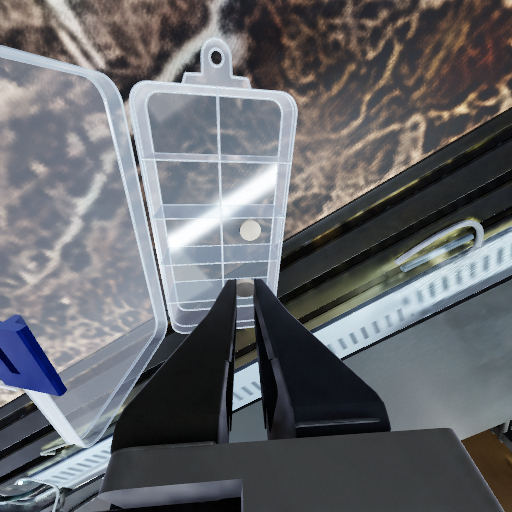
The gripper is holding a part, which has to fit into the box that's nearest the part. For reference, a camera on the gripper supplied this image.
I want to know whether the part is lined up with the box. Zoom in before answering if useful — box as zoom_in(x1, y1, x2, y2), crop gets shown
zoom_in(190, 220, 320, 350)
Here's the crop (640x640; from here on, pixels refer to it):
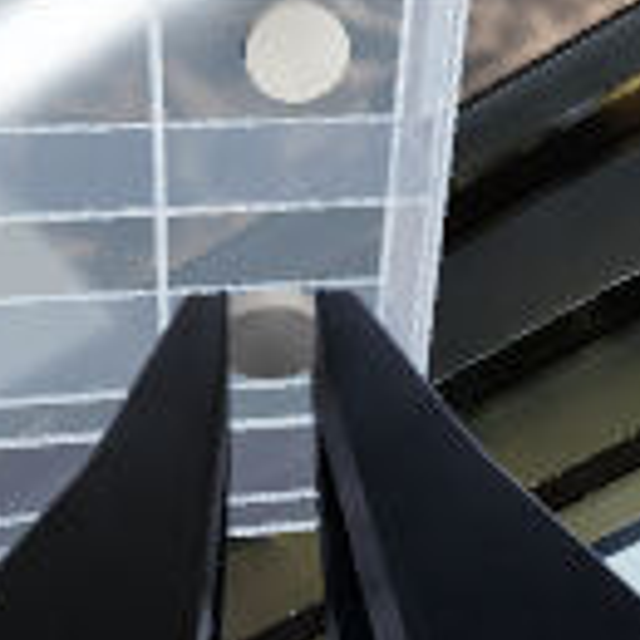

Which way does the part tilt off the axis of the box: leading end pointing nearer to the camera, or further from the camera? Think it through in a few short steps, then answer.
If it were straight, the part would be seen about 38° from end-on
It's seen about 50° from end-on
Its tail end leans 50 - 38 = 12° further from the camera, so its leading end points nearer to the camera
=> nearer

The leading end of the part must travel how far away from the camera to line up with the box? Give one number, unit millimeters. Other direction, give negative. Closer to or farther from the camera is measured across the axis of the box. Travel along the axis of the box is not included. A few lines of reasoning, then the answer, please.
Leading end at (270, 317), box at (301, 297)
Gap along the axis ≈ 6.2 mm
Pushed straight in, it lands at (263, 283)
Its miss has a component of 22.3 px nearer to the camera
Scale that way ≈ 7.09 px/mm
Offset = 22.3 / 7.09 = 3.1 mm
=> 3.1
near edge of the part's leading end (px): (260, 280)
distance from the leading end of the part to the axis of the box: 4.9 mm
